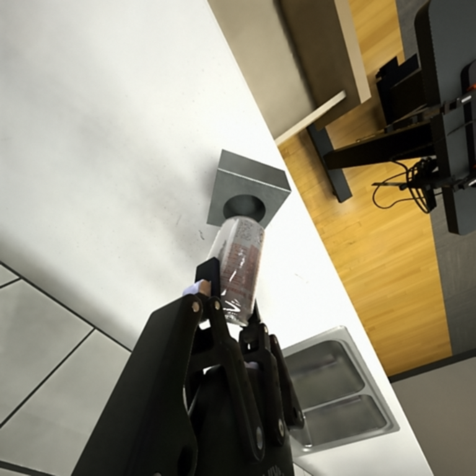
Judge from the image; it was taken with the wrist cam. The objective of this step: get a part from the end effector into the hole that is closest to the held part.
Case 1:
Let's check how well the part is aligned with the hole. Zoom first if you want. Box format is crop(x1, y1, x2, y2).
crop(160, 170, 330, 340)
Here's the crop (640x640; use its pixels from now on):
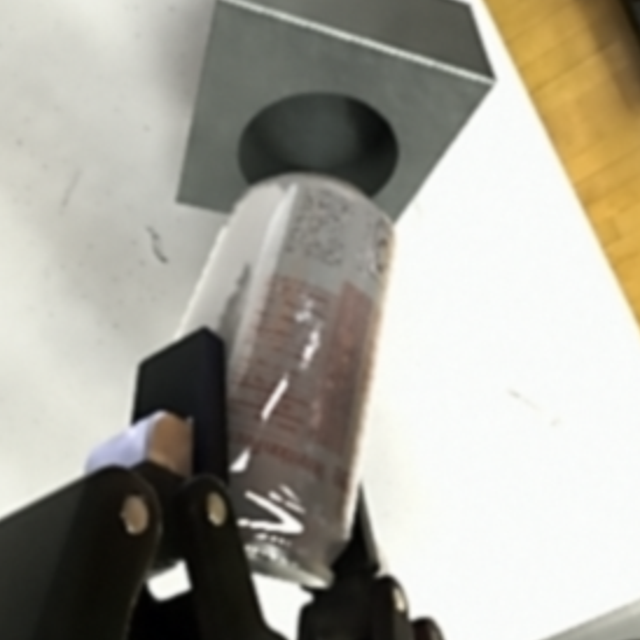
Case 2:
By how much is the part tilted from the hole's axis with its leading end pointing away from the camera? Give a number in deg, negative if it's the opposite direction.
-1
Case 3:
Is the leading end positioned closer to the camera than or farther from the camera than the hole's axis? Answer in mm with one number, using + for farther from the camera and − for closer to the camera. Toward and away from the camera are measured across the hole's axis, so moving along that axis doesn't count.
4.7
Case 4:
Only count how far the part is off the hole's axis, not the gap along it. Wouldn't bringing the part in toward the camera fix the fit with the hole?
Yes
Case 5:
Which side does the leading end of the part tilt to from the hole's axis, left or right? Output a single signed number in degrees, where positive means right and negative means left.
13
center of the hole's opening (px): (317, 159)
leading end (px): (318, 220)
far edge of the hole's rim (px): (317, 213)
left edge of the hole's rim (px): (237, 160)
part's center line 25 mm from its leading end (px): (300, 279)
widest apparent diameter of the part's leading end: 138 px
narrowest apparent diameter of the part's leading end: 86 px
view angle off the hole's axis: 42 deg
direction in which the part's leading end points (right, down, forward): [0.25, -0.79, 0.57]
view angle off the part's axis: 51 deg
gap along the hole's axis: 25.4 mm
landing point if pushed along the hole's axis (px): (318, 169)
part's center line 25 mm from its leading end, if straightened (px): (318, 279)
